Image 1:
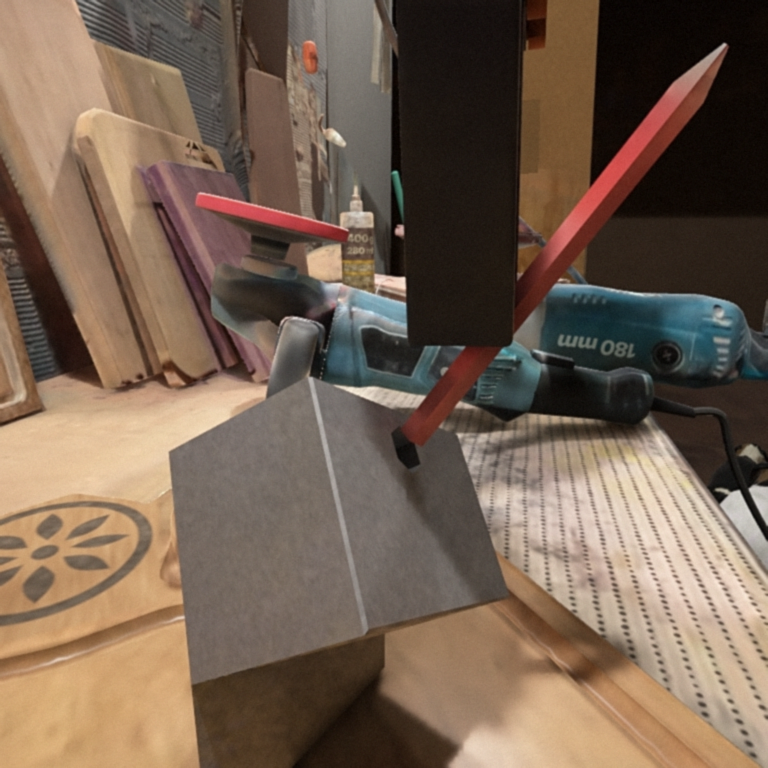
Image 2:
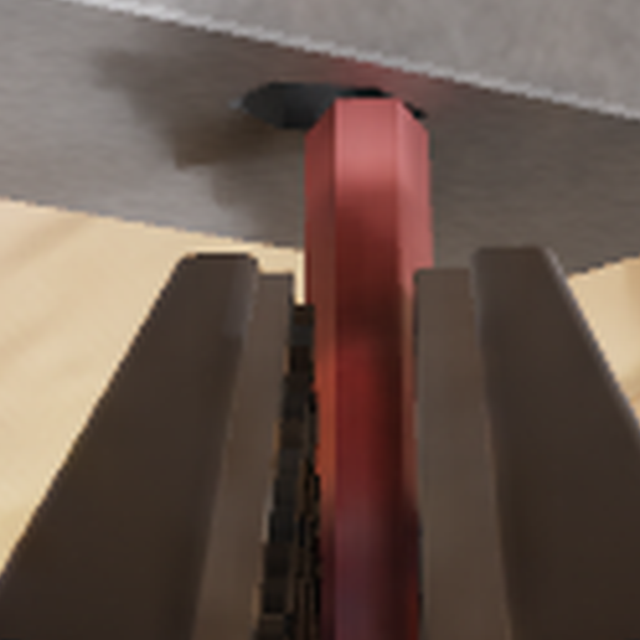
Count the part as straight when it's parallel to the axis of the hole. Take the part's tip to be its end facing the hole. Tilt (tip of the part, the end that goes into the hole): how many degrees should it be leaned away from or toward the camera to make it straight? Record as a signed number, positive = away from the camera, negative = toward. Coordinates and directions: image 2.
-25°
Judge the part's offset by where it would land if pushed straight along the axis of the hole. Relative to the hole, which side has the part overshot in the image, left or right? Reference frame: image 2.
Right
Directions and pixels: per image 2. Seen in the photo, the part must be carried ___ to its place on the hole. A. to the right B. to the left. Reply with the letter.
B
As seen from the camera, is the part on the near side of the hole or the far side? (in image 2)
near
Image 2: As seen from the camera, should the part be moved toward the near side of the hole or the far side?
far
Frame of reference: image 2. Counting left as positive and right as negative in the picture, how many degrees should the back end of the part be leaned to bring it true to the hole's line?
3°
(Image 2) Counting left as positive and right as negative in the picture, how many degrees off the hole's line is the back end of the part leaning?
-3°
